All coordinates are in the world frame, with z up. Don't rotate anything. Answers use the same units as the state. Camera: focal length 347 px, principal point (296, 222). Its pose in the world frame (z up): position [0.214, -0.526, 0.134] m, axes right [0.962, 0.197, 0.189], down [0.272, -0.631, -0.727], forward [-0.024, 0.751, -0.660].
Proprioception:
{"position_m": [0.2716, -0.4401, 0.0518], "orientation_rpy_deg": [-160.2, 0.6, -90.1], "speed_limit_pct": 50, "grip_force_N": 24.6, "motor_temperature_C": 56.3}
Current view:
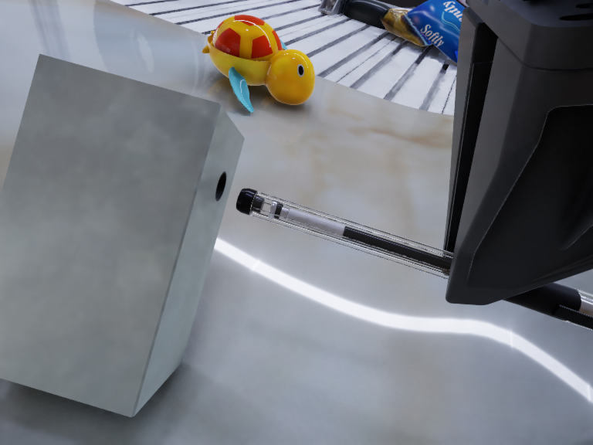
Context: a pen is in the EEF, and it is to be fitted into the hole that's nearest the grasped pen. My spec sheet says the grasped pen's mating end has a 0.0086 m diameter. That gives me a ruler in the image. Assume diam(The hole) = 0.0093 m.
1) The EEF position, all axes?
[0.2716, -0.4401, 0.0518]
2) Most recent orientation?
[-160.2, 0.6, -90.1]
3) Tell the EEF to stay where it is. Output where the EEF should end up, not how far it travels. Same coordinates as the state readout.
[0.2716, -0.4401, 0.0518]
